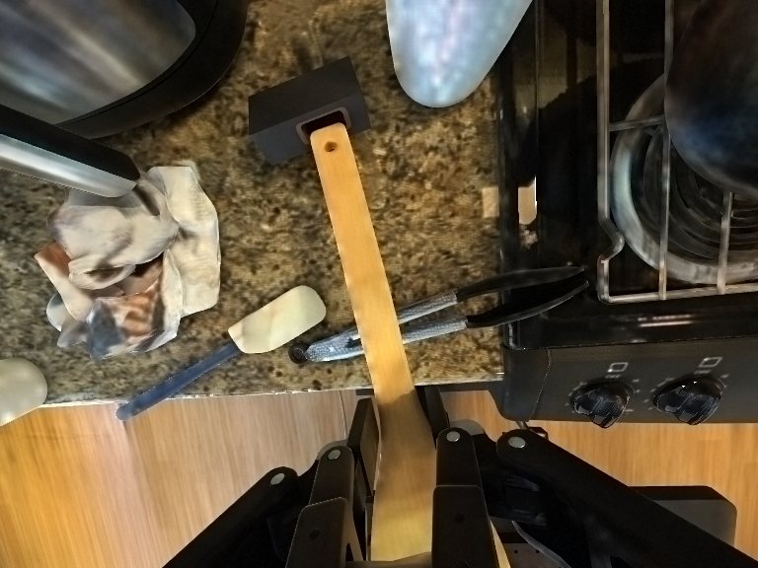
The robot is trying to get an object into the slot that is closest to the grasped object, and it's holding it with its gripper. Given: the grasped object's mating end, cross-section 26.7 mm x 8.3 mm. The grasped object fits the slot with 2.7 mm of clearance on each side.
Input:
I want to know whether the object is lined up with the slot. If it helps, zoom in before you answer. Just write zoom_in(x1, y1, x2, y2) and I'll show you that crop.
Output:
zoom_in(240, 90, 420, 270)
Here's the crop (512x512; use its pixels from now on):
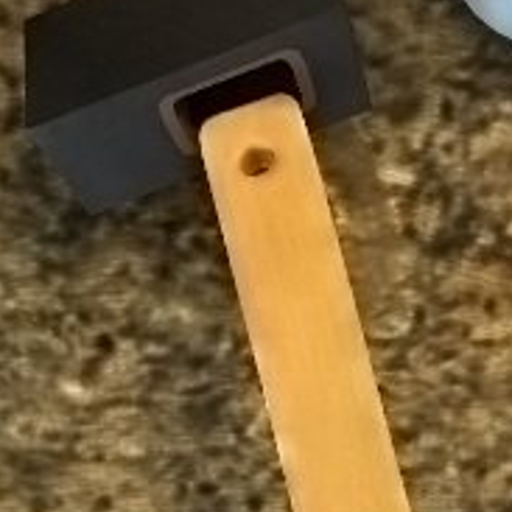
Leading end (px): [248, 114]
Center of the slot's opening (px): [239, 104]
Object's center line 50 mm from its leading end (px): [290, 276]
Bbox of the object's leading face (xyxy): [202, 89, 292, 139]
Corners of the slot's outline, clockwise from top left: [168, 101], [288, 55], [306, 107], [193, 150]
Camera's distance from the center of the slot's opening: 22.0 cm
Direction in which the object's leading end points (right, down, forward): [-0.25, -0.93, 0.27]
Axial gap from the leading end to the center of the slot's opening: 4 mm
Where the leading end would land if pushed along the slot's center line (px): [245, 104]
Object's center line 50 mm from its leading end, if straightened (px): [279, 251]
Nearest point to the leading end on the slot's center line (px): [241, 114]

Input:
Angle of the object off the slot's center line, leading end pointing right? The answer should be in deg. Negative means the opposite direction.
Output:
-1

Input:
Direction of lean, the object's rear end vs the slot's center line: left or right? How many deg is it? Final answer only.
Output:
Right, 1°

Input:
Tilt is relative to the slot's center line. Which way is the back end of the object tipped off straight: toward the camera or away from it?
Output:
The back end is tipped away from the camera.
